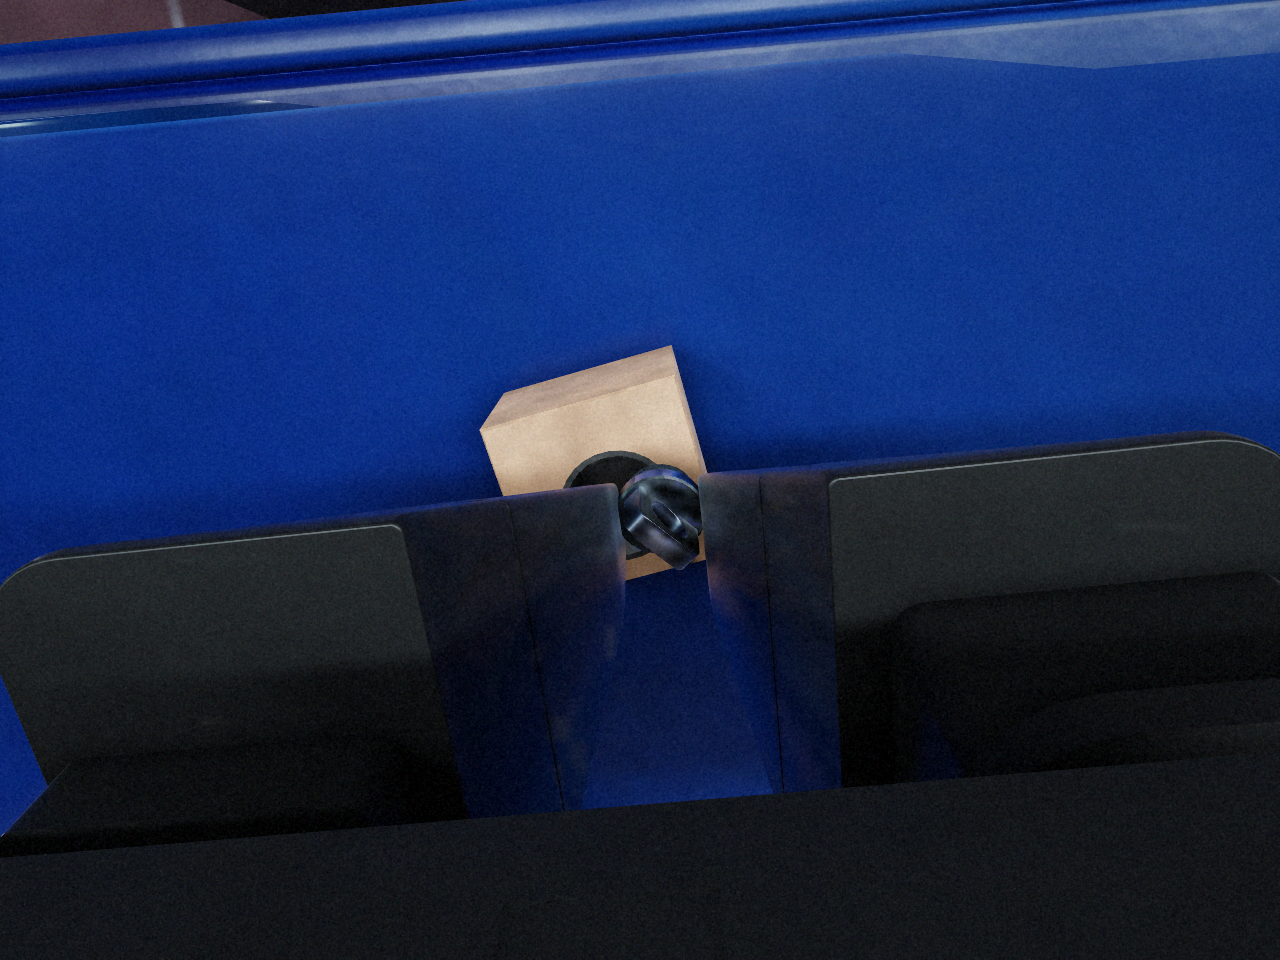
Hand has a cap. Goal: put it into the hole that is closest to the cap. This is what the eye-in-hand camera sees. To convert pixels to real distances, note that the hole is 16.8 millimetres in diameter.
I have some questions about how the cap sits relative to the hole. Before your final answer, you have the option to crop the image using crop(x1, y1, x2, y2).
crop(510, 290, 870, 650)
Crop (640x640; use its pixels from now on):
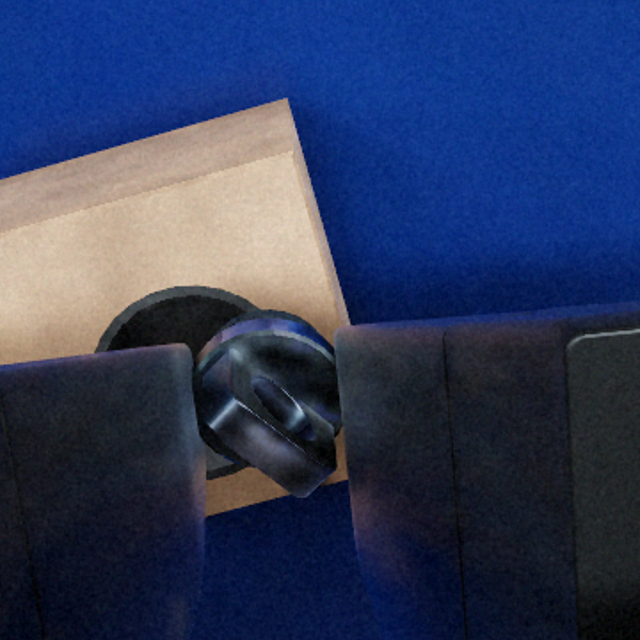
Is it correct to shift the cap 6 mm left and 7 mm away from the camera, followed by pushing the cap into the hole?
No. Swing the cap's tail end 10° towards the camera, pivoting on its leading end. Then make that move, and guide it straight in.
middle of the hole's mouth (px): [193, 385]
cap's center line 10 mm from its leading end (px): [269, 427]
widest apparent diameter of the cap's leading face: 126 px
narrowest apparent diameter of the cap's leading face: 109 px
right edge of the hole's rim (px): [287, 388]
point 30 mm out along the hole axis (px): [179, 527]
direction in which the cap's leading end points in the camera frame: [0.00, -0.47, 0.88]
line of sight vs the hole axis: 20°
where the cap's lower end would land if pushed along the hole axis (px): [265, 315]
